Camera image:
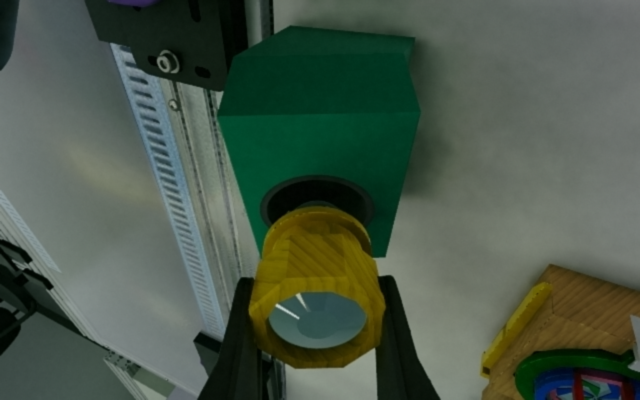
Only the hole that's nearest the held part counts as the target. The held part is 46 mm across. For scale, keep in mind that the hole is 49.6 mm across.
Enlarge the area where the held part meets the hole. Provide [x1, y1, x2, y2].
[210, 80, 490, 360]
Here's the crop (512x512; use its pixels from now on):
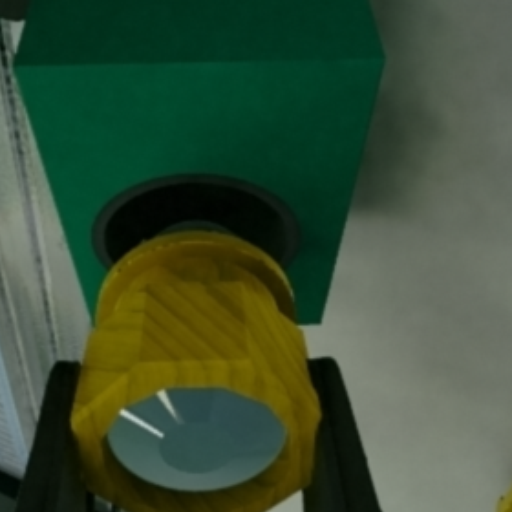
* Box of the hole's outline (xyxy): [103, 182, 288, 293]
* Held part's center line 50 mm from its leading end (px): (196, 405)
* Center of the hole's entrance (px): (196, 244)
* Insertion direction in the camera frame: [0.00, -0.78, 0.63]
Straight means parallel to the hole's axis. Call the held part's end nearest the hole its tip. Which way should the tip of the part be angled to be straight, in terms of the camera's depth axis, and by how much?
Toward the camera, 21°
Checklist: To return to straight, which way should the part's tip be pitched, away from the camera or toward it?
The tip should be pitched 21° toward the camera.
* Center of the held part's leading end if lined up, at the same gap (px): (196, 262)
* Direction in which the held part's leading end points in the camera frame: [-0.01, -0.51, 0.86]
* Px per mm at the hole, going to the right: 3.7
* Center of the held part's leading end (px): (195, 262)
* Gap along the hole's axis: 0.0059 m
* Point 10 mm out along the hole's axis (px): (196, 275)
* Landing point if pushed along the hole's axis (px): (195, 244)
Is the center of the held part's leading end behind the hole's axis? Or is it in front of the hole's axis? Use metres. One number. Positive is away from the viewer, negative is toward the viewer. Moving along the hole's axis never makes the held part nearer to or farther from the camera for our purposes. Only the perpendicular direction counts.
0.0000
